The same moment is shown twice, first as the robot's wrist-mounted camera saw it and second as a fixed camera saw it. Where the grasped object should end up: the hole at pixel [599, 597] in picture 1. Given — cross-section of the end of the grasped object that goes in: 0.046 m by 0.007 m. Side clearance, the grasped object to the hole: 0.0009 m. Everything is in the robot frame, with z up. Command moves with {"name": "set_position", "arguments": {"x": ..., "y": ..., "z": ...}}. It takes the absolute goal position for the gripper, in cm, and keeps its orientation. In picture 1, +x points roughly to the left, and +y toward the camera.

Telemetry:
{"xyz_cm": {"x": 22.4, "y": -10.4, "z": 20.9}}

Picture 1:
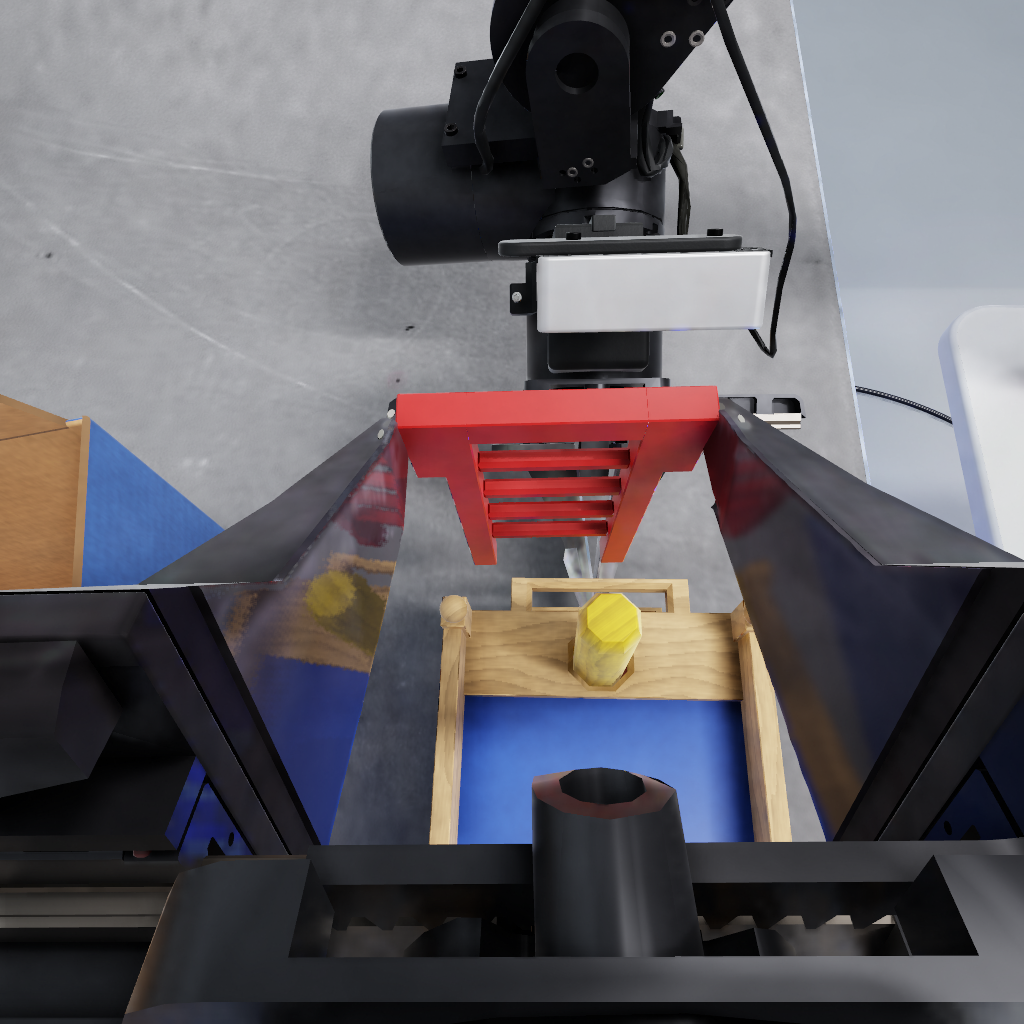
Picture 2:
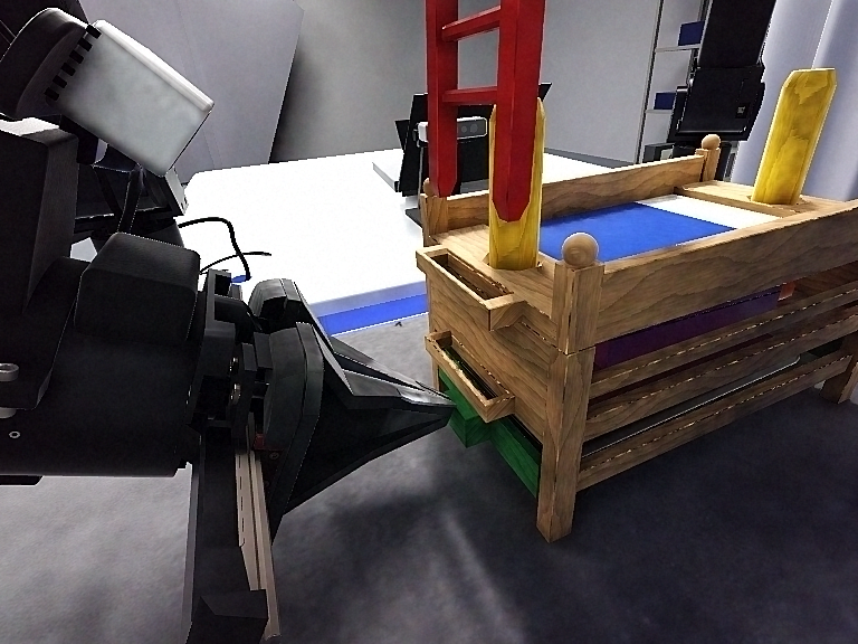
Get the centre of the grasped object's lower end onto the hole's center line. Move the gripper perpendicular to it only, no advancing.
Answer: {"name": "set_position", "arguments": {"x": 20.7, "y": -9.7, "z": 20.9}}
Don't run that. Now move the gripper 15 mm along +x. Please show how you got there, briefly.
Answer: Now at {"x": 22.4, "y": -10.4, "z": 20.9}
Move by {"x": 1.5, "y": 0.0, "z": 0.0}
x: 22.4 + 1.5 = 23.9
y: -10.4 + 0.0 = -10.4
z: 20.9 + 0.0 = 20.9
Final answer: {"name": "set_position", "arguments": {"x": 23.9, "y": -10.4, "z": 20.9}}
